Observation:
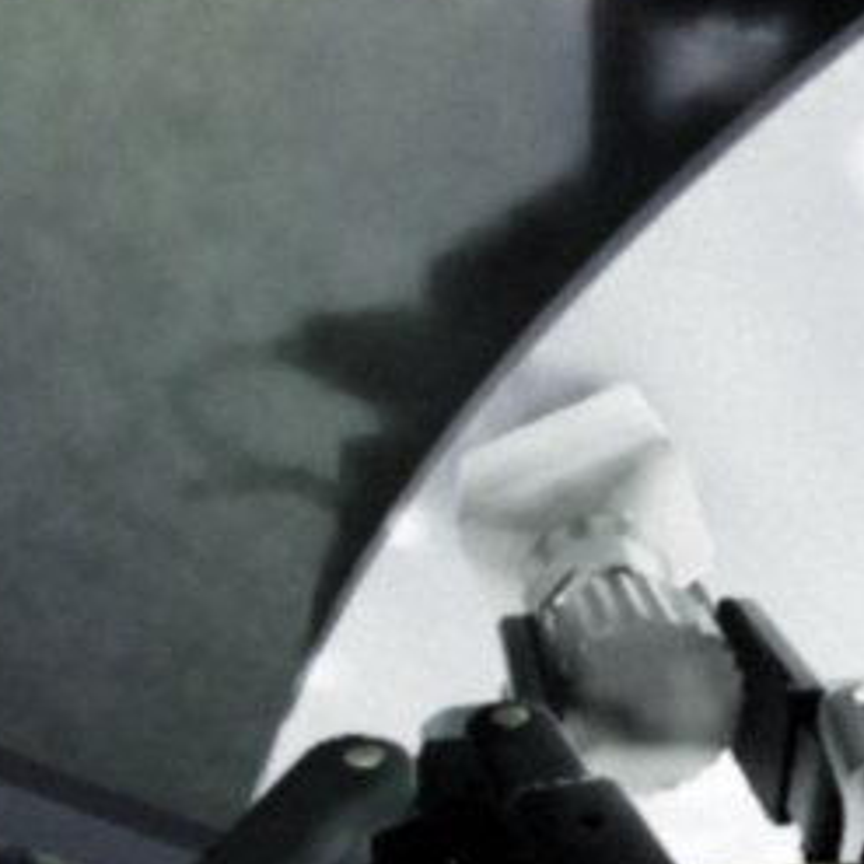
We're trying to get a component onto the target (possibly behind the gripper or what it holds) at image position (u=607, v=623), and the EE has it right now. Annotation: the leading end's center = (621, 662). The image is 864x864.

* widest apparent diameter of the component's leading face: 196 px
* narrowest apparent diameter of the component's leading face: 170 px
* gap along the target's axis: 26.8 mm
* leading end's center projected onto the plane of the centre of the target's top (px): (604, 603)
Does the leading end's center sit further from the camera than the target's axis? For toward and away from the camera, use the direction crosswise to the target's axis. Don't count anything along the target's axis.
no
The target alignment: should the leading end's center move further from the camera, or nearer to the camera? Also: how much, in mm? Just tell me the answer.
further, 4.5 mm
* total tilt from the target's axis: 4°
